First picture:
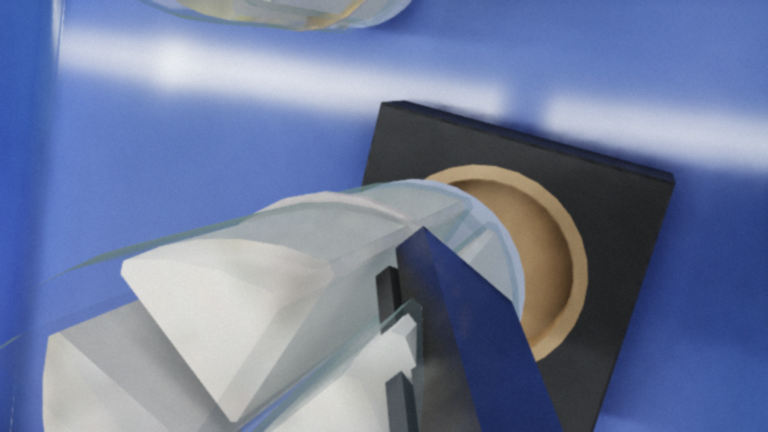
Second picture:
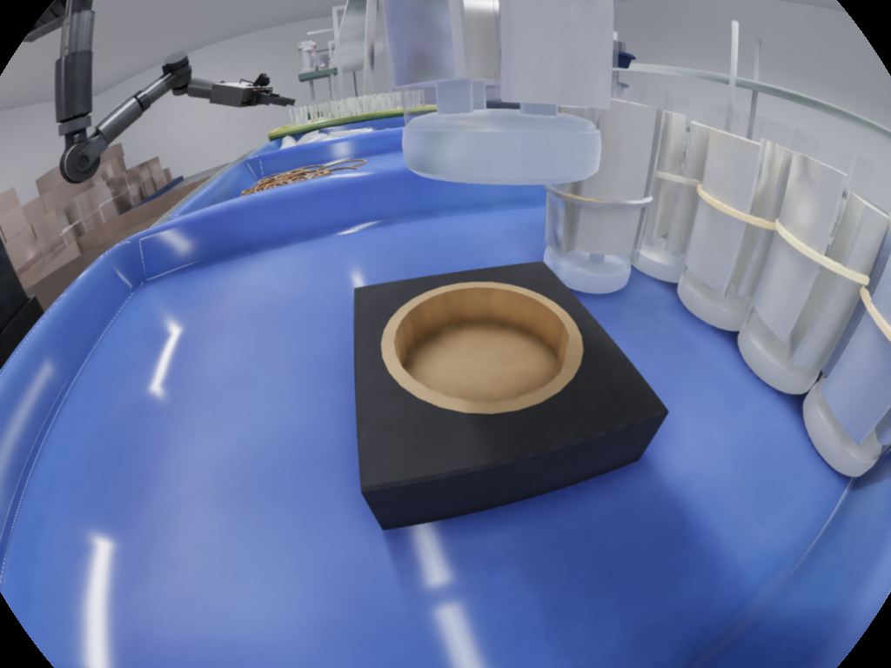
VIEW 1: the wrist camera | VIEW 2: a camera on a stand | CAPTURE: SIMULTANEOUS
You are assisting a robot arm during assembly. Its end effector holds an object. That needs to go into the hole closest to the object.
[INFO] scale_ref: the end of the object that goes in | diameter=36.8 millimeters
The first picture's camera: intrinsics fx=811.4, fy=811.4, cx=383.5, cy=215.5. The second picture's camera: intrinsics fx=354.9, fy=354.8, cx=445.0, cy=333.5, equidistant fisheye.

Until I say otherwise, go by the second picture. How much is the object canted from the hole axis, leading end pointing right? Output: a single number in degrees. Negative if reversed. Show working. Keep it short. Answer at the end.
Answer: Leading end at [502, 163]
20 mm back along its center line: [499, 61]
If it were straight, that would be at [501, 61]
The difference has a component of 1.3 px left
At about 5.68 px/mm, that's 1.3 / 5.68 = 0.2 mm
Its tail end leans asin(0.2 / 20) = 1° that way, so its leading end points right
Answer: 1
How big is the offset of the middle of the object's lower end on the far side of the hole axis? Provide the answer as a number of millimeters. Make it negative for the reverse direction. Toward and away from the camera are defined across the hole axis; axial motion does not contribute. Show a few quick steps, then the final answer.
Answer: The second picture: leading end at [502, 163], hole at [482, 333]
The first picture: leading end at [420, 282], hole at [478, 271]
Let g be the gap along the axis, d the offset away from the second picture's camera, and s the offset to the right in the second picture
s ≈ 3.4 mm
In the second picture it looks 32.2 mm out along the axis: 0.78 g + 0.63 d - 0.02 s = 32.2
In the first picture it looks -6.1 mm across the axis (right is positive): -1.0 d - 0.09 s = -6.1
Solving: g = 36.7 mm, d = 5.8 mm
Answer: 5.8
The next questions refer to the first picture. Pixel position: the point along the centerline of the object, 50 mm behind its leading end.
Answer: [302, 384]
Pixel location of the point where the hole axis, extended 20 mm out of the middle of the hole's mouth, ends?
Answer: [458, 294]
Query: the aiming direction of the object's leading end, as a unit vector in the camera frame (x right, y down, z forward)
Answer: [0.32, -0.16, 0.94]
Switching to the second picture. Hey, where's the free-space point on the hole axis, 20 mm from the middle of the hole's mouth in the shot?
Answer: [483, 253]
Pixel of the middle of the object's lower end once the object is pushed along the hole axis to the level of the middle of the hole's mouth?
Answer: [497, 318]
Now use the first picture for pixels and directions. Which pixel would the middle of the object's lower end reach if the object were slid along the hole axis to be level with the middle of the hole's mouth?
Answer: [464, 243]
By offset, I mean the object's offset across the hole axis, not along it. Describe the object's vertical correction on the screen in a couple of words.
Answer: Move it down
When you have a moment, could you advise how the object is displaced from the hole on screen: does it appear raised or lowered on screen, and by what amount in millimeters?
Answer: Raised, 6.0 mm
